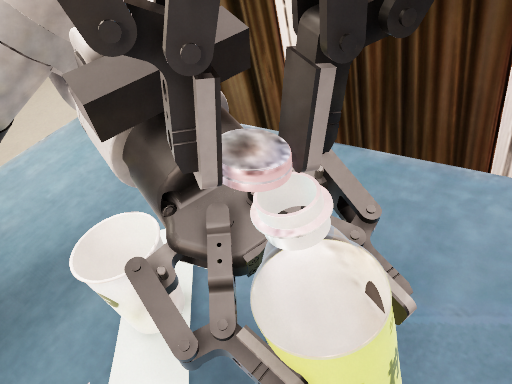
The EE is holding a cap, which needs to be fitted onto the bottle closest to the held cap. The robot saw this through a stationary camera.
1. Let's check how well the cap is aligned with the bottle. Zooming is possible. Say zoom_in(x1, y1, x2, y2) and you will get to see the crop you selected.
zoom_in(170, 50, 400, 280)
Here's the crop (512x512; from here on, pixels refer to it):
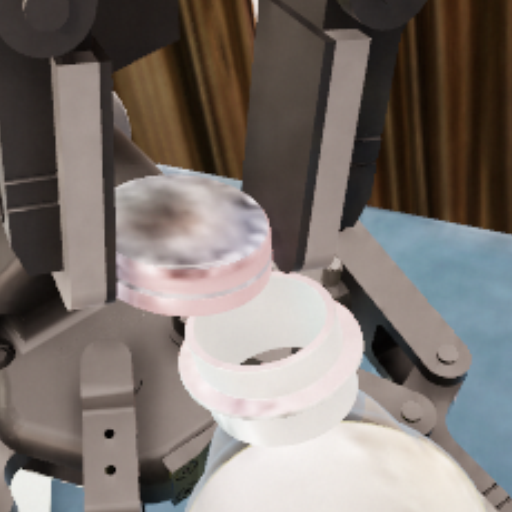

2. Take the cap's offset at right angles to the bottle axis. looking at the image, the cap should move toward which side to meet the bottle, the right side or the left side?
the right side

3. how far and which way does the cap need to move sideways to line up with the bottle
9.8 mm right

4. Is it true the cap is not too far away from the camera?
No
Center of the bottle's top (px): x=259, y=317
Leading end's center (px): x=181, y=261
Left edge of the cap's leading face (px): x=91, y=263
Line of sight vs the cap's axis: 55°
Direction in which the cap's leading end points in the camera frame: [-0.06, 0.78, 0.62]
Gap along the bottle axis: 1.21 cm
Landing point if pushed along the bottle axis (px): x=197, y=318
